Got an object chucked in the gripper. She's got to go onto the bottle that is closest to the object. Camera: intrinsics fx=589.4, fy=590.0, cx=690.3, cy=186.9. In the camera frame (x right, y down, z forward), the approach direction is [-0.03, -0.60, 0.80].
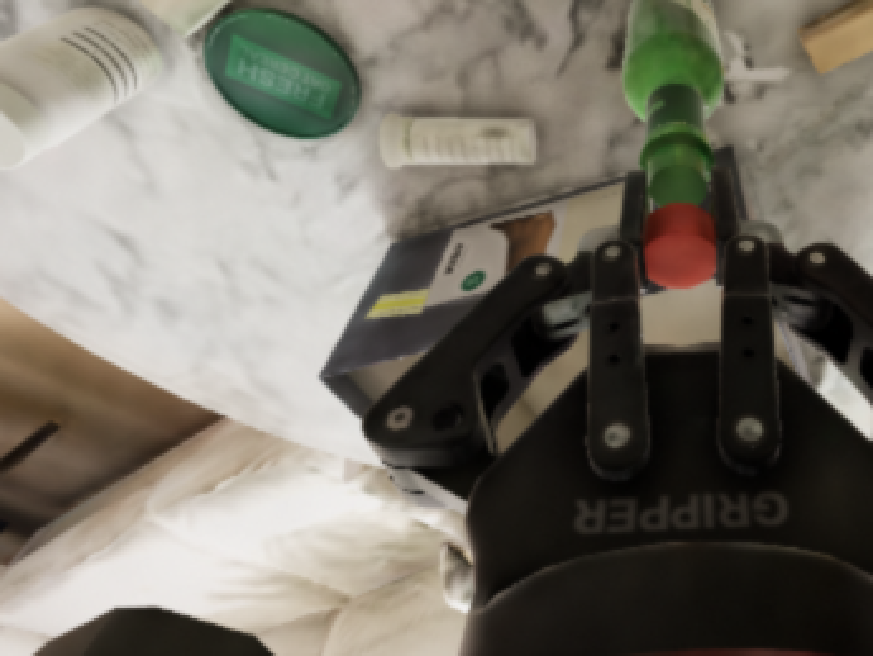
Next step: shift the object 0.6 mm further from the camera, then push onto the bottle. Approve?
Not yet. That move goes the wrong way. Tilt the object's tail end 3 degrees further from the camera, pivoting on its leading end. Shift the object 0.6 mm nearer to the camera. Then slide it straight on.
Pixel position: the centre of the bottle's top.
(677, 189)
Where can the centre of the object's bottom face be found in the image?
(680, 231)
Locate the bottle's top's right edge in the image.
(707, 188)
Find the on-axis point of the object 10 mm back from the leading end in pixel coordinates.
(680, 252)
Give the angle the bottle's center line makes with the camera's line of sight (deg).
37
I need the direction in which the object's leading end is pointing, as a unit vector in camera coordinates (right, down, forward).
[-0.03, -0.55, 0.83]
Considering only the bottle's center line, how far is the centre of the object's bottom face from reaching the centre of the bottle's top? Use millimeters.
21.8 mm
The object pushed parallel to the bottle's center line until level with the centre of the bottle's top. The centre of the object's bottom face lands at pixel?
(678, 190)
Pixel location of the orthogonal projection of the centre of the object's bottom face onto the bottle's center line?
(678, 230)
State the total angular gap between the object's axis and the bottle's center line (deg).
3
